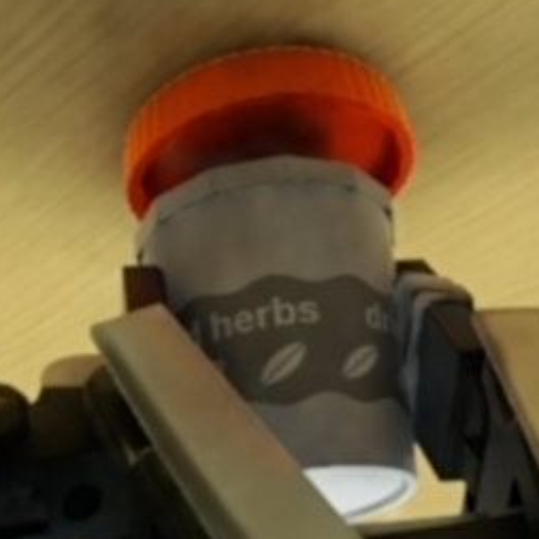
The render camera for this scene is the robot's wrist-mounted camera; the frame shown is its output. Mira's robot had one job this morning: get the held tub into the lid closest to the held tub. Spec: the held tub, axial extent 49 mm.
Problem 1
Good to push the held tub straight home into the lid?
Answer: No. Shift the held tub 2.7 mm right and 2.9 mm closer to the camera. Then guide it straight in.

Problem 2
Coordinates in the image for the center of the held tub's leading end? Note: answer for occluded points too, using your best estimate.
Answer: x=264, y=230

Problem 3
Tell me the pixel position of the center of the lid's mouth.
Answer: x=272, y=182

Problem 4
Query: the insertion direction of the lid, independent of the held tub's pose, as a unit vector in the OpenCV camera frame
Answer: [-0.06, -0.79, 0.61]

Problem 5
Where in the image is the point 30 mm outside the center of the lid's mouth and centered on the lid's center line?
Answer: x=299, y=337

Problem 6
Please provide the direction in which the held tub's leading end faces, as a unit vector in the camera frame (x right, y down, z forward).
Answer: [-0.04, -0.79, 0.61]

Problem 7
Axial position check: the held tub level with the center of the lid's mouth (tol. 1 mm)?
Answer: no

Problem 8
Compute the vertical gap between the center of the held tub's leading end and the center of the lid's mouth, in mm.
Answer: 7.6

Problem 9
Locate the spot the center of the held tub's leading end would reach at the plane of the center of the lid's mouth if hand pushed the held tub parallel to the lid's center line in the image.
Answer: x=258, y=194

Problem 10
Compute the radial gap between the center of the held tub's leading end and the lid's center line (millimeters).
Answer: 4.0
